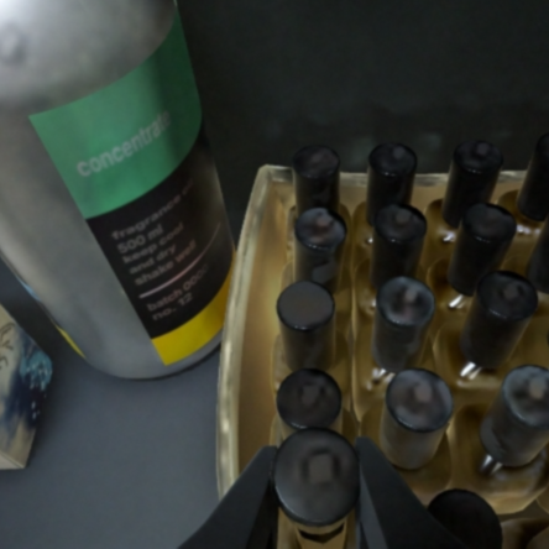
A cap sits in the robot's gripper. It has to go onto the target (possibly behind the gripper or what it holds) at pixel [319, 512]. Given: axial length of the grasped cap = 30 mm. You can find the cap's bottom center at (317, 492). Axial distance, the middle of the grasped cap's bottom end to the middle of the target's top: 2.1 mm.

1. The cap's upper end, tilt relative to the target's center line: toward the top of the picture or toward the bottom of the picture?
down

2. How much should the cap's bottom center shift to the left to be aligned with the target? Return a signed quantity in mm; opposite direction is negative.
0

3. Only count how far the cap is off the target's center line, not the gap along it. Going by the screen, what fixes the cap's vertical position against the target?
Bring it lower

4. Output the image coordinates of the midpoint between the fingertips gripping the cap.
(315, 467)

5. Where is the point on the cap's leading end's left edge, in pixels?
(280, 492)

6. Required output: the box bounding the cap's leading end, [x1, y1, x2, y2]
[280, 453, 354, 534]

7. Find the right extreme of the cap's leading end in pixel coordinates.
(354, 492)

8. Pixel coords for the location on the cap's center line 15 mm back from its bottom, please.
(316, 484)

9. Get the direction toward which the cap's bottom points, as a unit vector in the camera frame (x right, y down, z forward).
[0.03, 0.51, 0.86]

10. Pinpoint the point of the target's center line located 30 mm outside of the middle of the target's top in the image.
(315, 471)

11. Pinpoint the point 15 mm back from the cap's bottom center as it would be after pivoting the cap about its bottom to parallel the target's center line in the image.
(315, 472)

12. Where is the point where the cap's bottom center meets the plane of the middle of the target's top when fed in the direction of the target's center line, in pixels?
(317, 494)
